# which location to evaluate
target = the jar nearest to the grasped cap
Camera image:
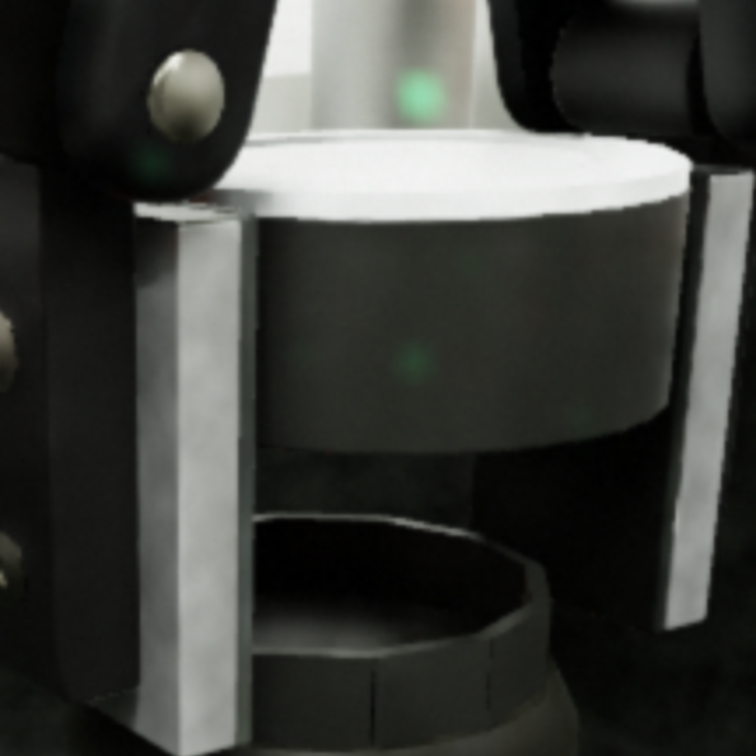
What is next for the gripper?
Move the grasped cap 4 mm left and 1 mm towards the camera. Then guide it straight on.
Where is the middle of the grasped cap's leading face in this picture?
(381, 387)
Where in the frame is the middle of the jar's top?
(319, 576)
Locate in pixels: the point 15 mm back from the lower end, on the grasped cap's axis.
(389, 181)
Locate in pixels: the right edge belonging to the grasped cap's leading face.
(666, 389)
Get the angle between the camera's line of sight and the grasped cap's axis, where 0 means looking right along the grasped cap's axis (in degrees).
78 degrees
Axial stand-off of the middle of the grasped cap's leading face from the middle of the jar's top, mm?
15 mm
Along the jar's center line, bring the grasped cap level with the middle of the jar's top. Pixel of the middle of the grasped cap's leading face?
(374, 573)
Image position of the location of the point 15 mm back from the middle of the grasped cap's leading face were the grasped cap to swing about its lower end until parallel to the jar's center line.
(389, 181)
